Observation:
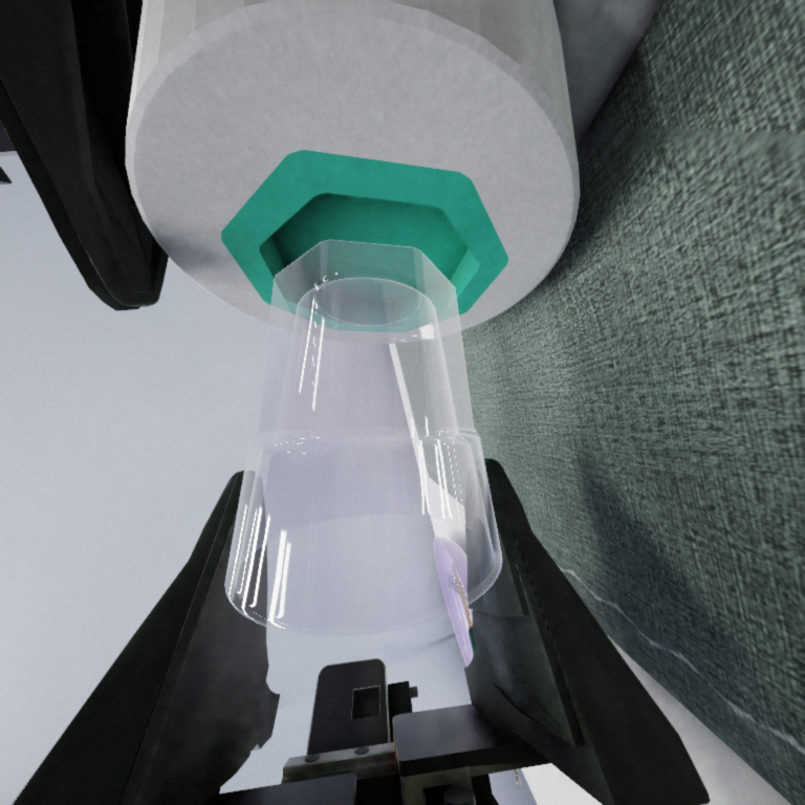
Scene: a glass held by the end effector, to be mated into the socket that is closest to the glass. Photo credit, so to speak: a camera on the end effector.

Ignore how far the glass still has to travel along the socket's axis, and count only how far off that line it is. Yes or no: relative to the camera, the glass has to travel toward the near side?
Yes
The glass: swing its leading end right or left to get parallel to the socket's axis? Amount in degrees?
right, 0.1°
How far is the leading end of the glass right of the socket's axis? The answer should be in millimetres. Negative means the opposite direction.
-2.1
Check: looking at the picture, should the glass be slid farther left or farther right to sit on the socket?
Farther right
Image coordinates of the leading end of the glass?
(368, 301)
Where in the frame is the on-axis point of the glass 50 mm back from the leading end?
(370, 430)
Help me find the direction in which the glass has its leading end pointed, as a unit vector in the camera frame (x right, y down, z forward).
[-0.03, -0.99, 0.14]
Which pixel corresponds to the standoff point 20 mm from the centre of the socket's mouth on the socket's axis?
(374, 337)
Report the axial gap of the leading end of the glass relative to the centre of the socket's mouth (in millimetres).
2.3 mm
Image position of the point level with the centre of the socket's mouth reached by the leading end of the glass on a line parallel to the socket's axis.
(368, 295)
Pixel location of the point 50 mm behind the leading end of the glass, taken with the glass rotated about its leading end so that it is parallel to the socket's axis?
(370, 430)
